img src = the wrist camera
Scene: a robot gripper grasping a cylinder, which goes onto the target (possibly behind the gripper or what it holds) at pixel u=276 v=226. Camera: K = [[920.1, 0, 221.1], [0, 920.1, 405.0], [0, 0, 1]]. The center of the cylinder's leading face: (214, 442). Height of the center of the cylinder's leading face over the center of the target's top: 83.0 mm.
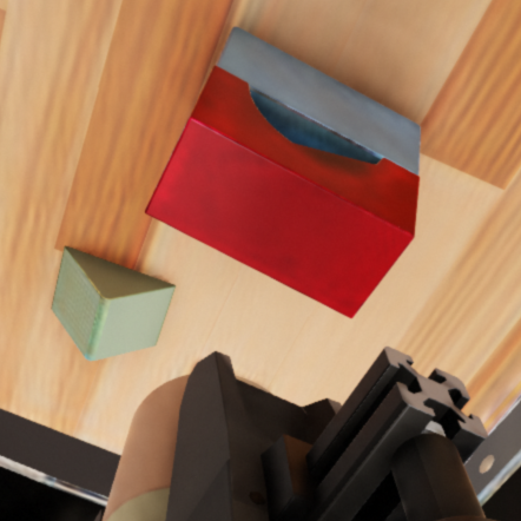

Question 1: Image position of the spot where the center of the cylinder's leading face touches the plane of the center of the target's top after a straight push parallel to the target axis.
(280, 192)
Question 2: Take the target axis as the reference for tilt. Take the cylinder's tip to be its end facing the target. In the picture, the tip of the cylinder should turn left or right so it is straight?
right
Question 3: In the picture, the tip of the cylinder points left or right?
left
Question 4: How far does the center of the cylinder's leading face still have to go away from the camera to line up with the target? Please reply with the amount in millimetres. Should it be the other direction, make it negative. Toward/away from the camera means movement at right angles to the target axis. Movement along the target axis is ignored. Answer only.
9.4
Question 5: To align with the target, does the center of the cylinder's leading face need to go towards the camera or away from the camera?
away
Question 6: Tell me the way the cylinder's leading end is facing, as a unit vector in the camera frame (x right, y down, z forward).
[0.10, -0.58, 0.81]
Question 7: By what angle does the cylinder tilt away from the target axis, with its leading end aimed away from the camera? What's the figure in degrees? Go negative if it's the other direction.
9
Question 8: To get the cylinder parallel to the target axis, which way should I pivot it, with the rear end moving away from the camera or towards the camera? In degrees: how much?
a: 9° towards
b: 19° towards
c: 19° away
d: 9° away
d
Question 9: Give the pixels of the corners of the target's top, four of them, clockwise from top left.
(189, 118), (416, 236), (352, 320), (142, 216)
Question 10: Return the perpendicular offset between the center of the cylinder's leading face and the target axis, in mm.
9.5
